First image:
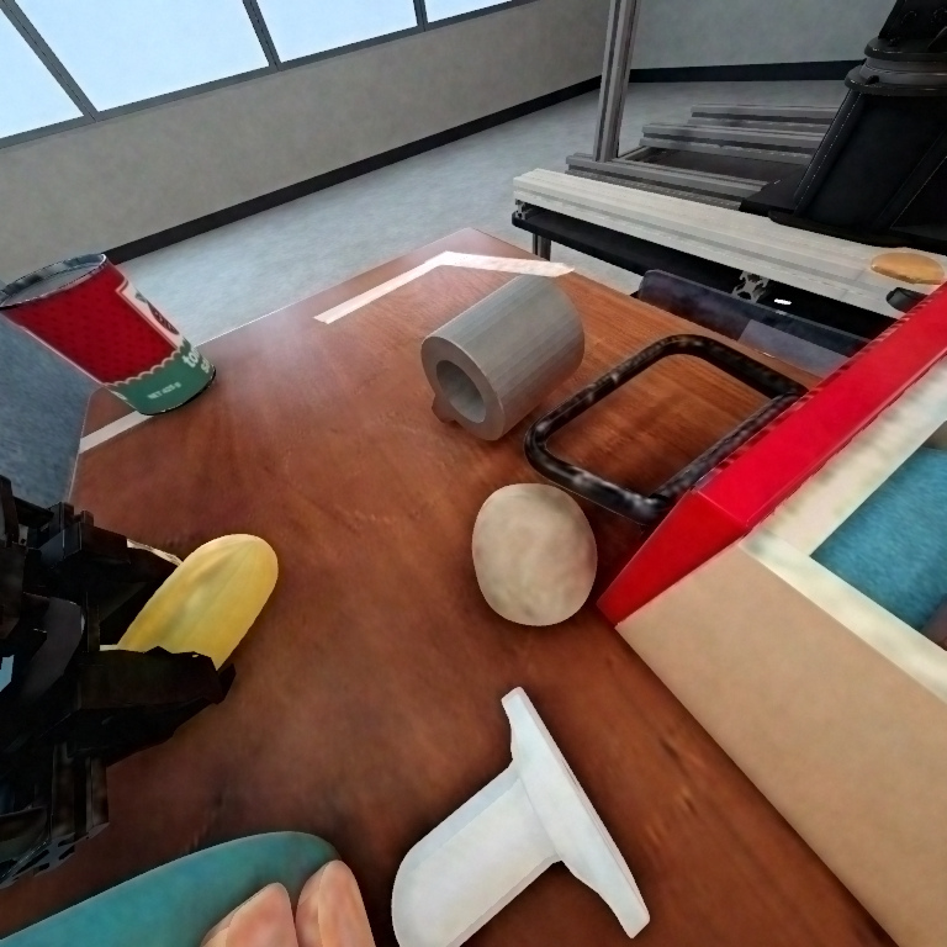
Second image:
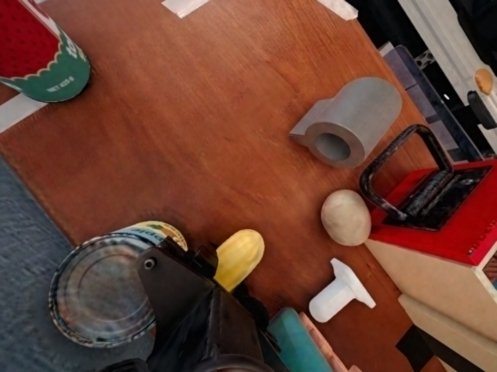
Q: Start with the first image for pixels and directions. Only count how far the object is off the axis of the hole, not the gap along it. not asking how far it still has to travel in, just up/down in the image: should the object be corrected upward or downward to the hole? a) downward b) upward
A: a
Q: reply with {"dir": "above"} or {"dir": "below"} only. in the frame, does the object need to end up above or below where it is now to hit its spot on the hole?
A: {"dir": "below"}
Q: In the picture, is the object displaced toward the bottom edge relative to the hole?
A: No
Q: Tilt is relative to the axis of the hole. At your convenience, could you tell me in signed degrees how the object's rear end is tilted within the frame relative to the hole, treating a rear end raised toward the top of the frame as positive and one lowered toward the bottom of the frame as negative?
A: -15°
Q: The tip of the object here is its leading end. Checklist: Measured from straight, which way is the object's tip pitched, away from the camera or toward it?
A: The tip is pitched 16° toward the camera.
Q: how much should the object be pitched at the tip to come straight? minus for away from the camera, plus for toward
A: -16°
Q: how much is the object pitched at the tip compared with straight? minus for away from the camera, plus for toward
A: +16°
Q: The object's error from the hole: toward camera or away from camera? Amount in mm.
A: Toward camera, 1 mm.
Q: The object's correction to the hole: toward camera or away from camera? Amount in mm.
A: Away from camera, 1 mm.
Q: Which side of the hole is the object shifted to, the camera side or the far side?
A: The camera side, 1 mm.
